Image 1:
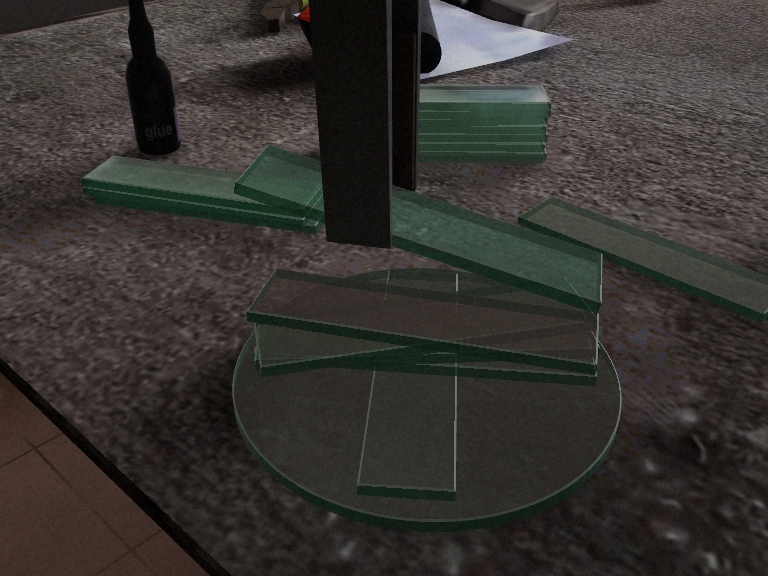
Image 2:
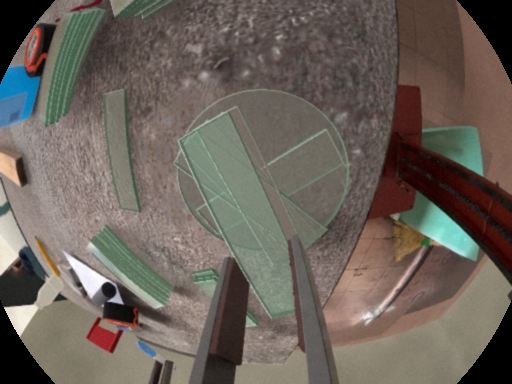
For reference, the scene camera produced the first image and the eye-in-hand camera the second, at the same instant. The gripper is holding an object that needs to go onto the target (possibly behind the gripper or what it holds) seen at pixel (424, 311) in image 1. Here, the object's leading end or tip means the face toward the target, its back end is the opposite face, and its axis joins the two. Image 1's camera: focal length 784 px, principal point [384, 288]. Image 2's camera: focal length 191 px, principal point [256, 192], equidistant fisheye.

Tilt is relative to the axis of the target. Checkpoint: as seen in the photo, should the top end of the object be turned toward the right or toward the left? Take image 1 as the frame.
left
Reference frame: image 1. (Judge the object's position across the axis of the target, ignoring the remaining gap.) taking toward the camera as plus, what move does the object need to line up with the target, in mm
+2 mm
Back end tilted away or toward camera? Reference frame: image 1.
toward
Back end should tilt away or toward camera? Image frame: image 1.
away
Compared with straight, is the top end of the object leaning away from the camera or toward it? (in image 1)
Toward
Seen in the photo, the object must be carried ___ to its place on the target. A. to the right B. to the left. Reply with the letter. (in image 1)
A
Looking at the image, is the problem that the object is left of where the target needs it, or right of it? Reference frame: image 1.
It's left of it.
